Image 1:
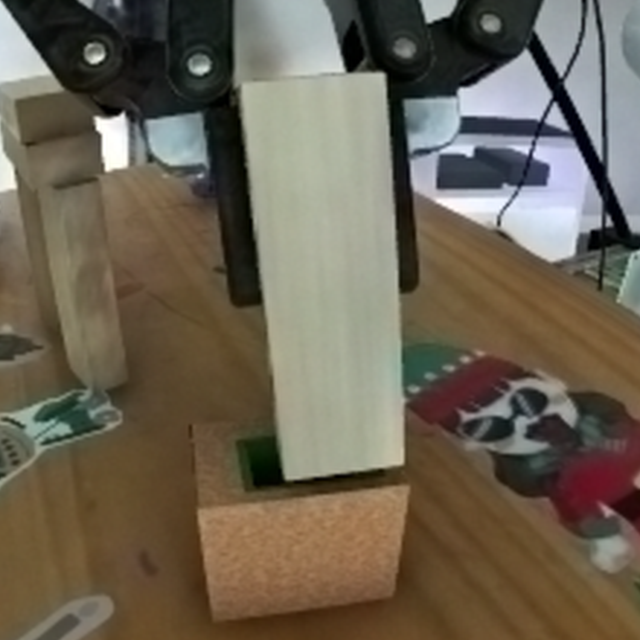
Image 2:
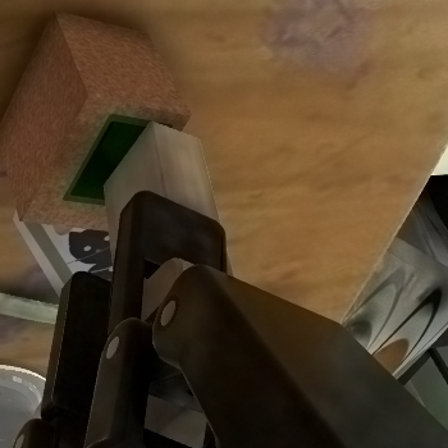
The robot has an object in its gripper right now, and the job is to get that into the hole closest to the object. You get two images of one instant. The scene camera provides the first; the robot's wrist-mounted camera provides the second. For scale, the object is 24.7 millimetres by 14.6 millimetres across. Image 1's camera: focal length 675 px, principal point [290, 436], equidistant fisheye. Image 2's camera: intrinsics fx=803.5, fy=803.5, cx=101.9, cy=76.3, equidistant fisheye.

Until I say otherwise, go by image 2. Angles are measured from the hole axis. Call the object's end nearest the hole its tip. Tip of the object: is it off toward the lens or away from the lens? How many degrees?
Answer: Away from the lens, 5°
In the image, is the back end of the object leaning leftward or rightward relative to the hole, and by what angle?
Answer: Leftward, 10°
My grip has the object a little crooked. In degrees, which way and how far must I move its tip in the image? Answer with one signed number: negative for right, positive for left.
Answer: 10°
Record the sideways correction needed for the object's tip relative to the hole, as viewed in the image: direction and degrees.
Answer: Left, 10°
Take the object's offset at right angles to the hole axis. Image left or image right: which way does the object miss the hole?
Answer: Image right
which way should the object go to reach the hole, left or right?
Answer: left
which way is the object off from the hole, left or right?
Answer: right
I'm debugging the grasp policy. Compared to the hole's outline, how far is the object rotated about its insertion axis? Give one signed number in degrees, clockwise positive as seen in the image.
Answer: 3°
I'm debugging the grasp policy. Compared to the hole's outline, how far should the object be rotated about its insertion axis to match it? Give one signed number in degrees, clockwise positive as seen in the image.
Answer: -3°
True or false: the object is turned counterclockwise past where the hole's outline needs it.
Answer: False
